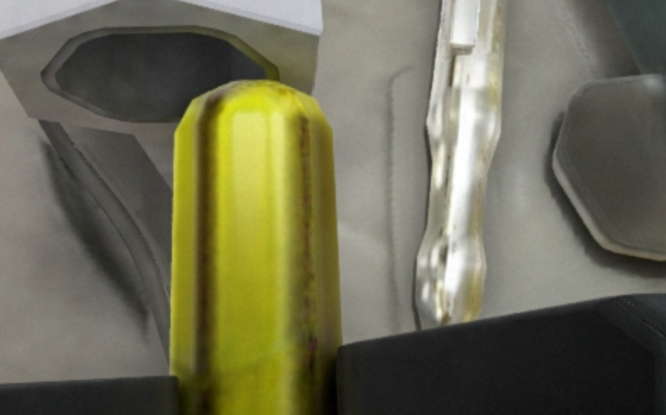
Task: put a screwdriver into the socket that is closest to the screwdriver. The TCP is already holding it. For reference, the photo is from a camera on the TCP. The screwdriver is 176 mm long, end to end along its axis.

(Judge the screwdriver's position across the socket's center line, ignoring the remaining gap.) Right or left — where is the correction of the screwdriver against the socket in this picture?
Left

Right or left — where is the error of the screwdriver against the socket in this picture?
Right

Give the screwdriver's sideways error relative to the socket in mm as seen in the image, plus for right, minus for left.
+11.0 mm

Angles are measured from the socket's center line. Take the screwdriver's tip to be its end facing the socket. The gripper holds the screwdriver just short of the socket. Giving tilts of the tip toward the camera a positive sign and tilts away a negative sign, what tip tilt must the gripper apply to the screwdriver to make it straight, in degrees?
-13.1°

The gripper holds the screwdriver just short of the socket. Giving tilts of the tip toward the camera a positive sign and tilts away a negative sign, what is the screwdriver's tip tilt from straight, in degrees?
+13.1°
